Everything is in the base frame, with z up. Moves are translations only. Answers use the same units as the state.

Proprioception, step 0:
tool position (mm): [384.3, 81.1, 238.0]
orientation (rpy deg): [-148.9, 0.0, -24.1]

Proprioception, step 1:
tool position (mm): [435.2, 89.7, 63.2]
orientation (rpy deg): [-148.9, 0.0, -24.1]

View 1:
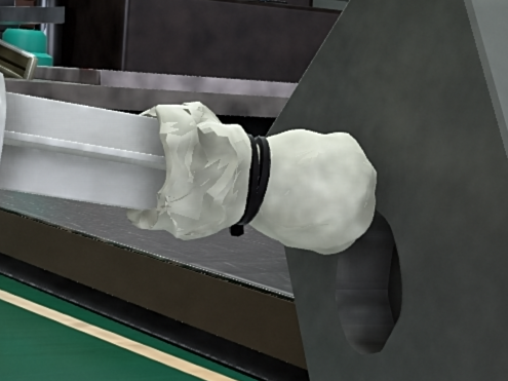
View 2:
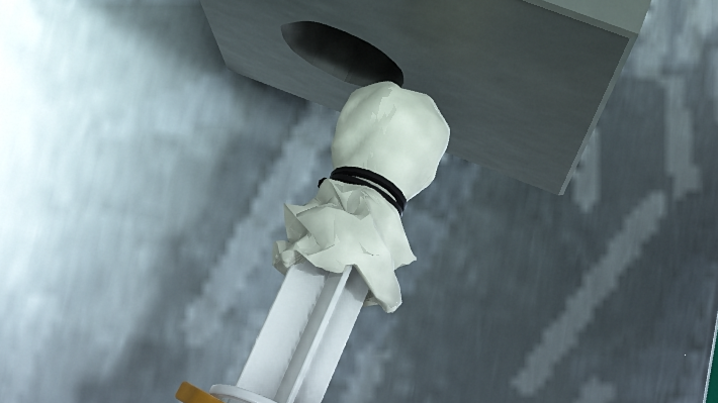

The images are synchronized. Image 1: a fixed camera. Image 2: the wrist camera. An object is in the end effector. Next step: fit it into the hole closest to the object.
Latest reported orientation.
[-148.9, 0.0, -24.1]

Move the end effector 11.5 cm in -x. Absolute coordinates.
[320.2, 89.7, 63.2]
